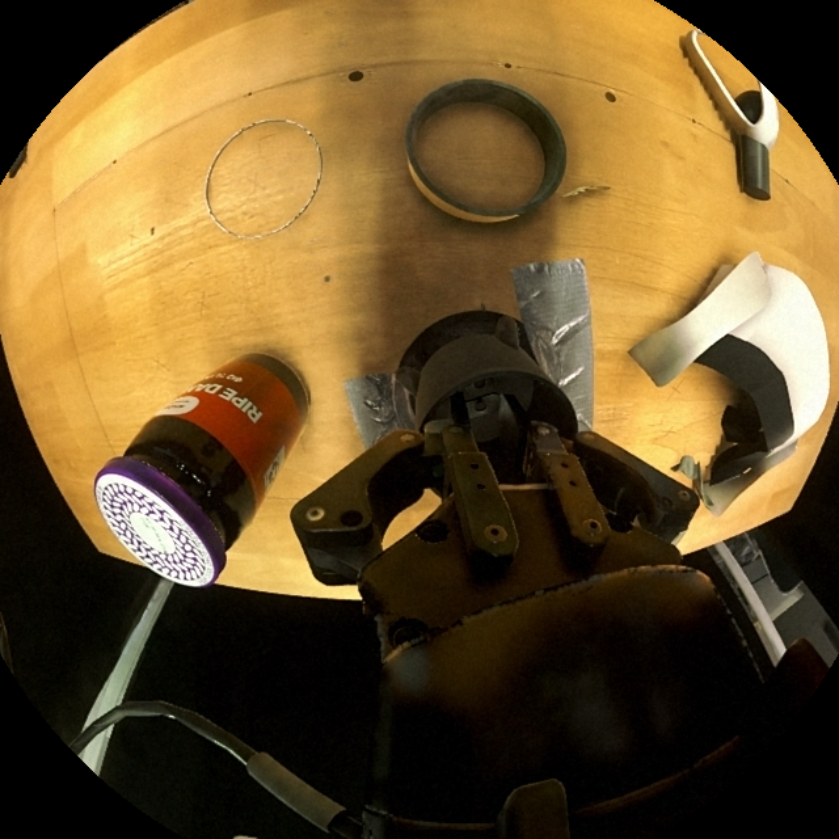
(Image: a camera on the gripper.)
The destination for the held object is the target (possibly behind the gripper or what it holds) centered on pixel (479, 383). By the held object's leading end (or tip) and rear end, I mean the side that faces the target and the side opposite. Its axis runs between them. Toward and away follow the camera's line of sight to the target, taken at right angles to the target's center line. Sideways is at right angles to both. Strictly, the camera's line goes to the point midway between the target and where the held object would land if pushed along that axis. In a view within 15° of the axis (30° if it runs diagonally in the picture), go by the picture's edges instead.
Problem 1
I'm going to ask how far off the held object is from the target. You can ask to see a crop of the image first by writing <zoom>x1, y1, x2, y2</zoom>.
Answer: <zoom>380, 320, 520, 460</zoom>
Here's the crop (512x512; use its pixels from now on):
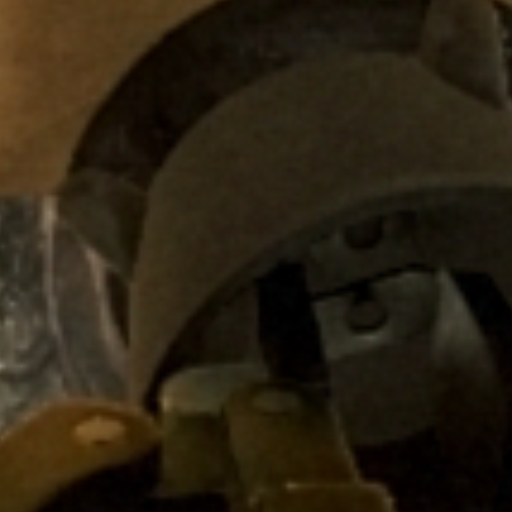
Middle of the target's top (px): [363, 231]
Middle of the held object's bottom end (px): [364, 309]
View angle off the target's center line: 23 degrees
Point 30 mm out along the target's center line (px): [397, 306]
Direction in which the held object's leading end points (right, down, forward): [0.01, -0.48, 0.88]
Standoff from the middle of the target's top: 33.5 mm
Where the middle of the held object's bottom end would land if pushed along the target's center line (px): [331, 225]
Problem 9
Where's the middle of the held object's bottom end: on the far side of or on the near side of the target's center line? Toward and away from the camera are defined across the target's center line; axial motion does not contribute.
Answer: Near side
